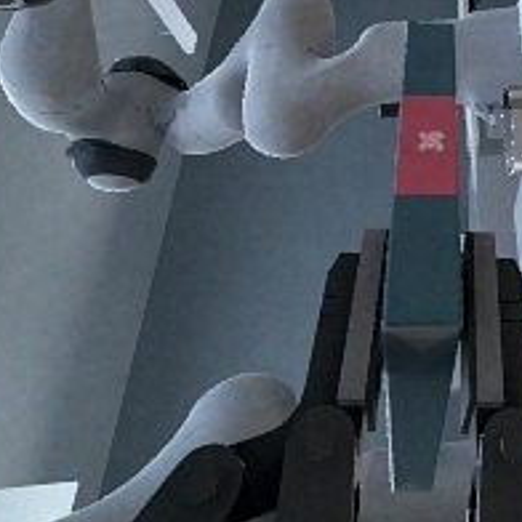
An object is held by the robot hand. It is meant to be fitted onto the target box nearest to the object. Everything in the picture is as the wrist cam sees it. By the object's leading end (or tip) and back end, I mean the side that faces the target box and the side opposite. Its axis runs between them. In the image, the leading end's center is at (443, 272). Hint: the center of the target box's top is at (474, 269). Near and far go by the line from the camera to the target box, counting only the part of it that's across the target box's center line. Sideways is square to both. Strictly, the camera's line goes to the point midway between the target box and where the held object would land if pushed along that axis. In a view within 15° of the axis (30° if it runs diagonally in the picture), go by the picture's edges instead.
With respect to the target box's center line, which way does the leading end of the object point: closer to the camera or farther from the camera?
farther
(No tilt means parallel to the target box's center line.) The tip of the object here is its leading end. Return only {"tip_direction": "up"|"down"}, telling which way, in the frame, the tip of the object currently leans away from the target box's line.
{"tip_direction": "down"}
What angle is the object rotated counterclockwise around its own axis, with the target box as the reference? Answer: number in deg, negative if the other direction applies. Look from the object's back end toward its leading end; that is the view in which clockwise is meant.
-2
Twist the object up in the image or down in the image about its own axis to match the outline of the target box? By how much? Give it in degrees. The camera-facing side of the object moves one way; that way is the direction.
2° up
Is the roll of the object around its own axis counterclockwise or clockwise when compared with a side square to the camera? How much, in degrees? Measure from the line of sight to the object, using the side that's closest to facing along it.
27° counterclockwise
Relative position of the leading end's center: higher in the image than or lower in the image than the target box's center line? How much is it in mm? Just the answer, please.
0.5 mm lower
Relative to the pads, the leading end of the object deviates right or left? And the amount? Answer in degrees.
88° right
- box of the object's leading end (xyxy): [432, 22, 464, 492]
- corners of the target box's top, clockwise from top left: (467, 109), (485, 331), (482, 435), (468, 234)
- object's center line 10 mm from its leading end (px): (414, 272)
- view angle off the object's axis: 87°
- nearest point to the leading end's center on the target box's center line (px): (443, 271)
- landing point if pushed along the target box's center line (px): (475, 270)
